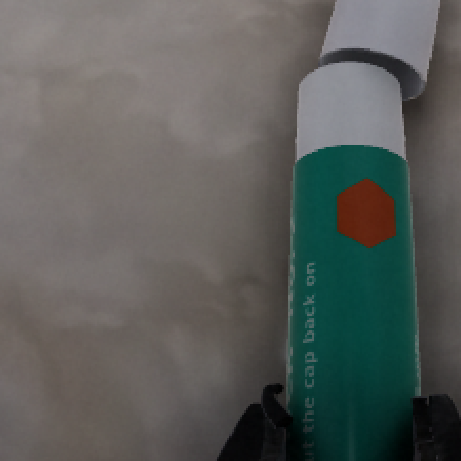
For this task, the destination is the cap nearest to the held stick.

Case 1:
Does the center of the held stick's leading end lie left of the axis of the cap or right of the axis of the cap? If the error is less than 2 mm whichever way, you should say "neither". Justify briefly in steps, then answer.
Leading end at (349, 89), cap at (371, 76)
Gap along the axis ≈ 3.3 mm
Pushed straight in, it lands at (353, 73)
Its miss has a component of 18.0 px left
Scale that way ≈ 5.65 px/mm
Offset = 18.0 / 5.65 = 3.2 mm
So: Left
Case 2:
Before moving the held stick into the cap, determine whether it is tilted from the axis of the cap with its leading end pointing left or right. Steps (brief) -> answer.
Leading end at (349, 89)
50 mm back along its center line: (353, 379)
If it were straight, that would be at (276, 373)
The difference has a component of 75.0 px right
At about 6.79 px/mm, that's 75.0 / 6.79 = 11.0 mm
Its rear end leans asin(11.0 / 50) = 13° that way, so its leading end points left
So: Left
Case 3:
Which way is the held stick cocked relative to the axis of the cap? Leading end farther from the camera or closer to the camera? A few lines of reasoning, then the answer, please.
If it were straight, the held stick would be seen about 65° from end-on
It's seen about 57° from end-on
Its rear end leans 65 - 57 = 8° closer to the camera, so its leading end points farther from the camera
So: Farther
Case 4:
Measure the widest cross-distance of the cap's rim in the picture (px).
102
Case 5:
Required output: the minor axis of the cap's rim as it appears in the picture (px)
46
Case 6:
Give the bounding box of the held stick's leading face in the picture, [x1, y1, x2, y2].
[298, 60, 399, 115]
